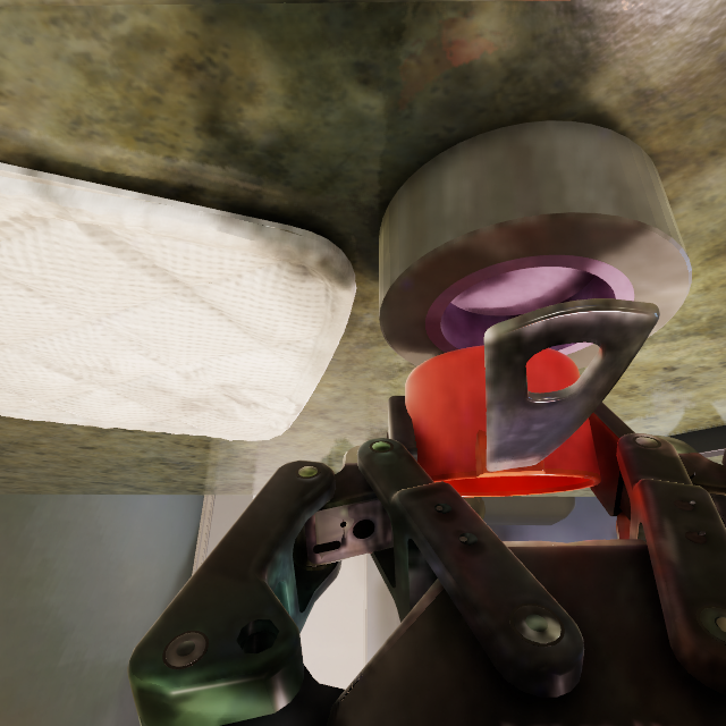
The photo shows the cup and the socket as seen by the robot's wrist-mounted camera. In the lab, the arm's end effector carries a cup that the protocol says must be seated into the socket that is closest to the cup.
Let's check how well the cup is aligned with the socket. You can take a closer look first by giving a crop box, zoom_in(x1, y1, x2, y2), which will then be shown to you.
zoom_in(270, 230, 670, 630)
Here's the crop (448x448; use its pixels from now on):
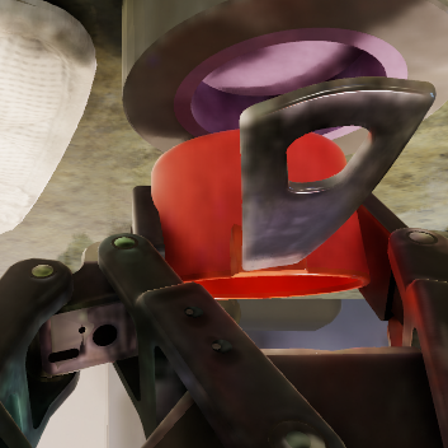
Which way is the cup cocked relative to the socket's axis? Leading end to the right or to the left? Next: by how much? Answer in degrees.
right, 1 deg
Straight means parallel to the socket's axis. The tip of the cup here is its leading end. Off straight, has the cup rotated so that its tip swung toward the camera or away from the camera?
Toward the camera
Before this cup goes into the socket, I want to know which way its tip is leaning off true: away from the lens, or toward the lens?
Toward the lens
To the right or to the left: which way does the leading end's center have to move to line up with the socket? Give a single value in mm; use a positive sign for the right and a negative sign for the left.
+13.1
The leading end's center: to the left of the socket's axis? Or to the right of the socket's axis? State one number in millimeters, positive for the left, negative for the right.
+13.1
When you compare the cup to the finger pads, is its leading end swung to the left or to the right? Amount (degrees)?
0 deg
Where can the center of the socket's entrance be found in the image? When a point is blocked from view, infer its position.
(285, 99)
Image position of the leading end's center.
(243, 157)
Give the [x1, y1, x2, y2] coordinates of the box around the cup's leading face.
[155, 123, 337, 182]
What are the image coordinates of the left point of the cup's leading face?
(157, 166)
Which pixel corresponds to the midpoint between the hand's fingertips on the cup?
(238, 208)
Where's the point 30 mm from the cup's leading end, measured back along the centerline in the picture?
(254, 267)
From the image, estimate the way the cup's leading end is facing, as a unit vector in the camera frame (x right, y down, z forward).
[-0.01, -0.94, 0.34]
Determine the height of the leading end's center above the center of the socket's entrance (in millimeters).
16.8 mm
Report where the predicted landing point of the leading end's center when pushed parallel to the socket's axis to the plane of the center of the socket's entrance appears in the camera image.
(237, 105)
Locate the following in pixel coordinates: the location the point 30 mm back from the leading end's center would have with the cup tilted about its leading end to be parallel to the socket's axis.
(255, 264)
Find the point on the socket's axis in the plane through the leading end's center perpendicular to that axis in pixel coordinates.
(293, 152)
